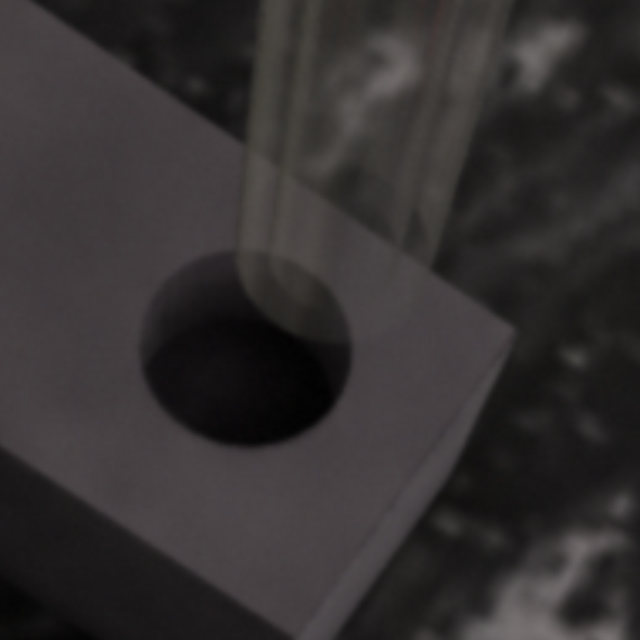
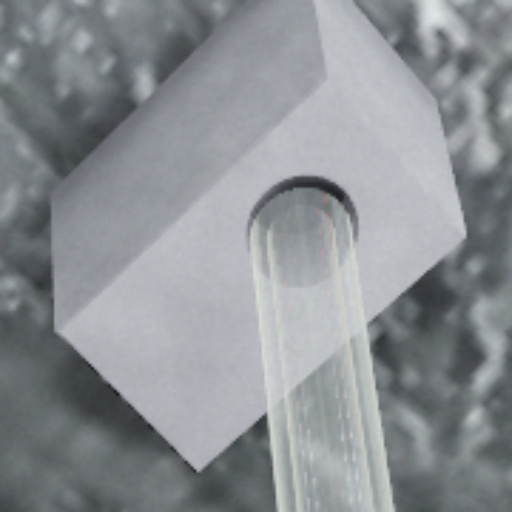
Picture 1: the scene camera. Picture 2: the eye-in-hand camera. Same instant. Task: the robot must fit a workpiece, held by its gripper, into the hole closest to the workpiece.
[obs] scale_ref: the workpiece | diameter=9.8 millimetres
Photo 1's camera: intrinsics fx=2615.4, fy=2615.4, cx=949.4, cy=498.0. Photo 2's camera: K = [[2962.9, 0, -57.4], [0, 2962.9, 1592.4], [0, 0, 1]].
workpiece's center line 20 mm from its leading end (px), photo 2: (313, 339)
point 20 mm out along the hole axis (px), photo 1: (268, 220)
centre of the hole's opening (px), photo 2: (302, 232)
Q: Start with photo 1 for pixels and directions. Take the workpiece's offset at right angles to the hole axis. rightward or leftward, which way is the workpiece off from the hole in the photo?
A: rightward
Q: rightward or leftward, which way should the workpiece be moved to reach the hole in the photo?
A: leftward
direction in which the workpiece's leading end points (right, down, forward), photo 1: [-0.29, 0.26, 0.92]
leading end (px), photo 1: (333, 252)
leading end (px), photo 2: (300, 238)
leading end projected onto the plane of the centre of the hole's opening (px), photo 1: (318, 315)
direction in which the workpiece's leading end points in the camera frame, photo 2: [0.02, -0.77, 0.64]
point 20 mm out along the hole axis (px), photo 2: (316, 327)
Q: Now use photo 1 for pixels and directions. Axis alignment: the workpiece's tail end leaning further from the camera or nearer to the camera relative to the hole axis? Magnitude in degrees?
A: 0°
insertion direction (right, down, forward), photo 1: [-0.30, 0.25, 0.92]
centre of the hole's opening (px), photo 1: (246, 347)
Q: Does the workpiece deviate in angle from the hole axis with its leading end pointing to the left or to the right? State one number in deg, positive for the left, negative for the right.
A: -1
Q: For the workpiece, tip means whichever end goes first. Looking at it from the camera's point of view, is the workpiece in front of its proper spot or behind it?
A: behind
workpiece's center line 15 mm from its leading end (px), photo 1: (356, 142)
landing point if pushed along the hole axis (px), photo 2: (293, 190)
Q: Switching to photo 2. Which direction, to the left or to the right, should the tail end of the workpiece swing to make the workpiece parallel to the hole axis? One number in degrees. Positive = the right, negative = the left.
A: +1
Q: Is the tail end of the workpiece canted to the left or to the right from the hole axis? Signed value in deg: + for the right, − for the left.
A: -1
